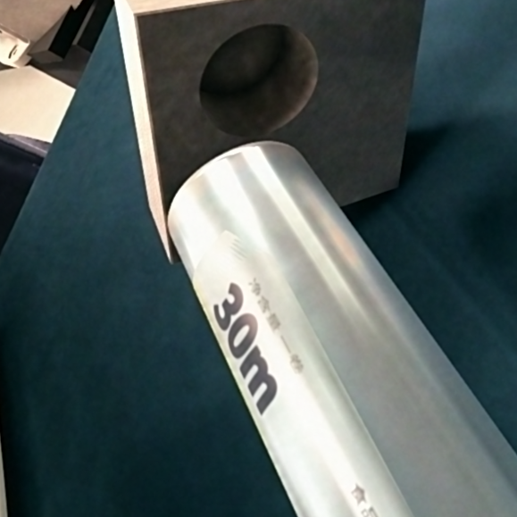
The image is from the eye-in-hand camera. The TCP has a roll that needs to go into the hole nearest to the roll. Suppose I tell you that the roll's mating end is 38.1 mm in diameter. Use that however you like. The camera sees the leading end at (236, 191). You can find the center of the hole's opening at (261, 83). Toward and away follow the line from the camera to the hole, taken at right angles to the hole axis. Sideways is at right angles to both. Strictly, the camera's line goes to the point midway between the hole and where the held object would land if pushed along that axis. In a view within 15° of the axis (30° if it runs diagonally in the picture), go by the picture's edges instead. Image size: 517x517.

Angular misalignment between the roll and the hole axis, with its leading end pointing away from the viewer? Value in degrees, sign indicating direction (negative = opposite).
-12
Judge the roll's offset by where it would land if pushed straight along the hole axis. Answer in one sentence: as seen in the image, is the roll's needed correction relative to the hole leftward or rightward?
Its needed correction is rightward.
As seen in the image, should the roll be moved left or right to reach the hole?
Right
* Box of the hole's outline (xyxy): [199, 23, 318, 136]
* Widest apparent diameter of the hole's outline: 128 px
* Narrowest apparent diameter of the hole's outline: 102 px
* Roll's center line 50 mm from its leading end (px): (340, 370)
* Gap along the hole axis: 3.20 cm
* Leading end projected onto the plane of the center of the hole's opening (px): (198, 125)
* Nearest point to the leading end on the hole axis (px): (308, 140)
